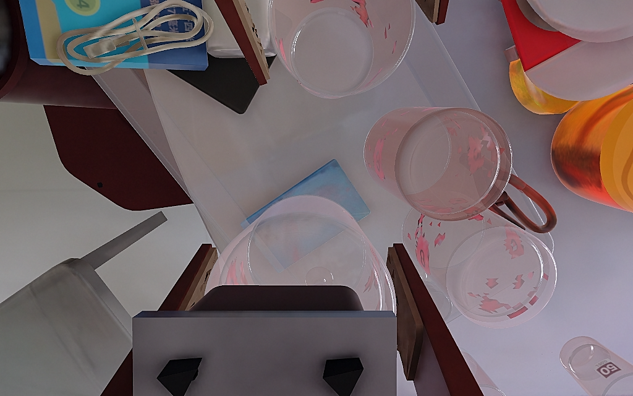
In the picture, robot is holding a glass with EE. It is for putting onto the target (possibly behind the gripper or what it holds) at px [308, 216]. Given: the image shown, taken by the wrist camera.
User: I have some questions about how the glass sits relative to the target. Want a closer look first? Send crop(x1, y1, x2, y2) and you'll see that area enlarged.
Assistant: crop(90, 40, 400, 350)
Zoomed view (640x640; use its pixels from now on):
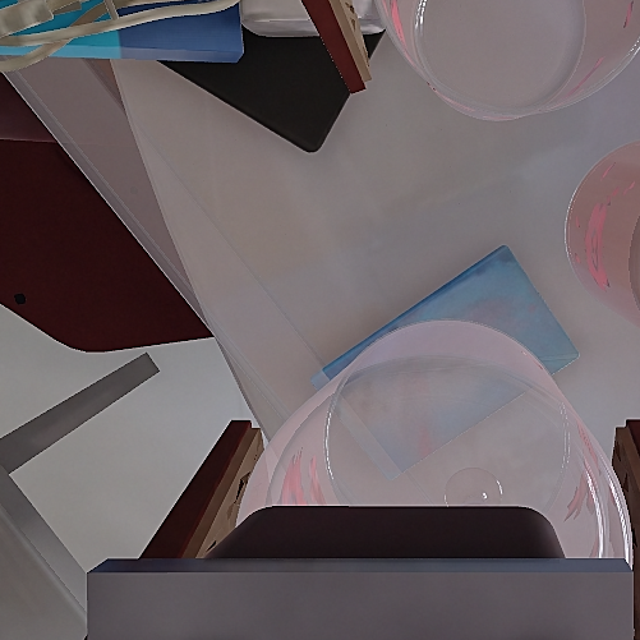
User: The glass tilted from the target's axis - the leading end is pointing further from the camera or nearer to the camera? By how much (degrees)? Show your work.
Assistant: If it were straight, the glass would be seen about 22° from end-on
It's seen about 11° from end-on
Its rear end leans 22 - 11 = 11° nearer to the camera, so its leading end points further from the camera
=> further, 11°
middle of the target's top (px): (451, 363)
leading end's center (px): (446, 442)
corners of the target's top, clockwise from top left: (320, 369), (505, 242), (583, 356), (401, 475)
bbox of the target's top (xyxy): [320, 242, 583, 475]
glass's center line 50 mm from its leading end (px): (441, 489)
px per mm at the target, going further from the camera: 2.5
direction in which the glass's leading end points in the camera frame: [-0.01, -0.02, 1.00]
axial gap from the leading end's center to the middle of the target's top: 78.1 mm
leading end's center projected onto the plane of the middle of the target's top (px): (449, 363)
